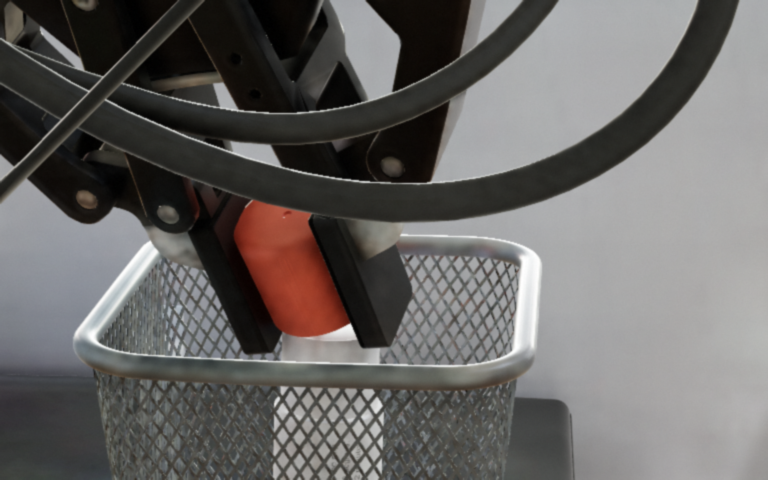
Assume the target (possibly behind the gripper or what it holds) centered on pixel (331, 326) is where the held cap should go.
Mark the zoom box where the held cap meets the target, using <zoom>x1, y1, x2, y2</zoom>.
<zoom>230, 200, 440, 410</zoom>
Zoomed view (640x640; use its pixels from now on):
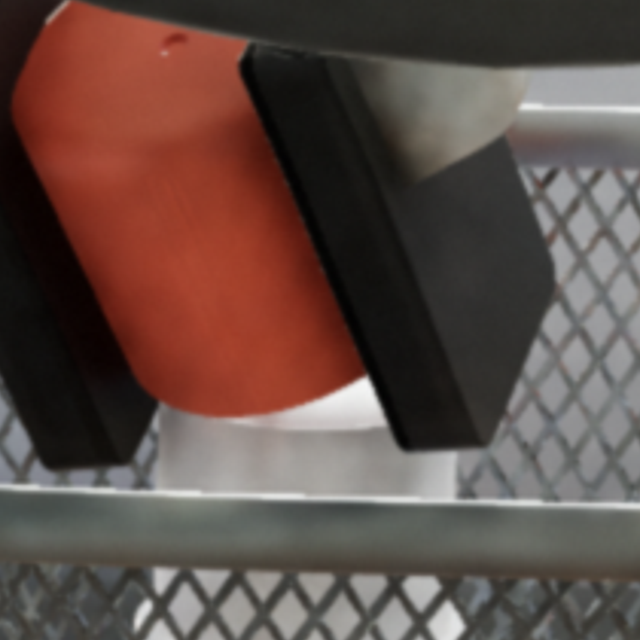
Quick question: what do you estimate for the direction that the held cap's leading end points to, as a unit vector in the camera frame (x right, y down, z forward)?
[0.32, 0.74, 0.58]
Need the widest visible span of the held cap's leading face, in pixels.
350
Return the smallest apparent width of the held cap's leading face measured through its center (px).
208
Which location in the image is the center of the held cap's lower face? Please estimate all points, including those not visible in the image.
(291, 297)
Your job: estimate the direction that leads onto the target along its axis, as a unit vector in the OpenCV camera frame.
[-0.03, 0.97, 0.26]
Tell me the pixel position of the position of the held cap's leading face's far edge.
(270, 196)
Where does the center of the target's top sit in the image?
(308, 384)
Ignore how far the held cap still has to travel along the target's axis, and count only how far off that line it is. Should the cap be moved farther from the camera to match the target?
Yes
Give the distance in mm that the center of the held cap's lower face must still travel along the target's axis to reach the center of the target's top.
8 mm
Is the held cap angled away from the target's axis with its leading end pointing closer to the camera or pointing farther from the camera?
Farther
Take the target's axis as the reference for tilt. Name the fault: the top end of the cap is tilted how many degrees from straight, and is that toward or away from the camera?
23 degrees toward the camera
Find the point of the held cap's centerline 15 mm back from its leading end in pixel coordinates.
(223, 152)
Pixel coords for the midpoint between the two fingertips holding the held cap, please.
(304, 380)
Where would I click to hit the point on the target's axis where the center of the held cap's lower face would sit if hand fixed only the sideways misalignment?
(311, 289)
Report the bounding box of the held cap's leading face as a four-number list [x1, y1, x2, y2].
[127, 180, 457, 419]
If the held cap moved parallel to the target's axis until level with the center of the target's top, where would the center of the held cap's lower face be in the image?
(289, 393)
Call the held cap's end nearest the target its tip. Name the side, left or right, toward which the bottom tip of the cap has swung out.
right
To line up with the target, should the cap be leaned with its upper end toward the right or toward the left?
Its upper end should be leaned toward the right.
